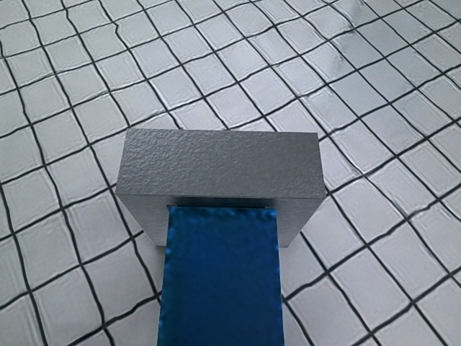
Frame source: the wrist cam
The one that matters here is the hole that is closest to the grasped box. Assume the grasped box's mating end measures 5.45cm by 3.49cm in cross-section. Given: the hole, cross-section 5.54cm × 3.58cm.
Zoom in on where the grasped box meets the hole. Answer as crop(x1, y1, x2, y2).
crop(110, 106, 350, 346)
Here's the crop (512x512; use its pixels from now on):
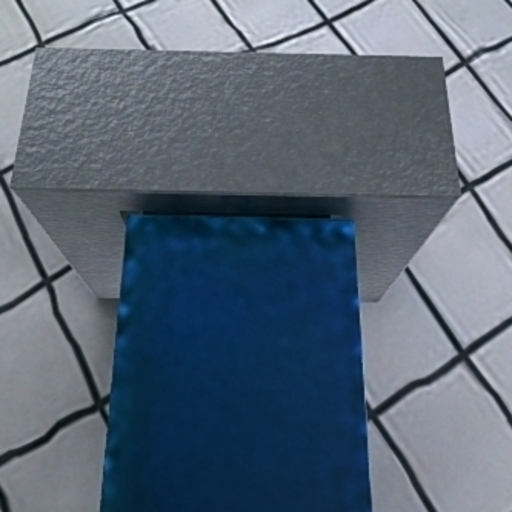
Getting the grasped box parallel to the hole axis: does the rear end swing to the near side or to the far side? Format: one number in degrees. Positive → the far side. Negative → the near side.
-0.7
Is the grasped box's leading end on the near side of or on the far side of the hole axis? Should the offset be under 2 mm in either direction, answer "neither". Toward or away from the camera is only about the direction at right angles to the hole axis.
Near side
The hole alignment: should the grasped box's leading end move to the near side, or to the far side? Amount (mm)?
Far side, 4.1 mm
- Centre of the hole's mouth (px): (235, 237)
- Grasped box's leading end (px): (242, 237)
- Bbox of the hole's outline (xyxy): [118, 210, 350, 259]
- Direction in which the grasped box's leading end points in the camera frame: [0.00, -0.90, 0.44]
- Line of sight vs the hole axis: 71.2 degrees
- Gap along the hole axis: 1.3 mm
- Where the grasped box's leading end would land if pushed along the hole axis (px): (242, 232)
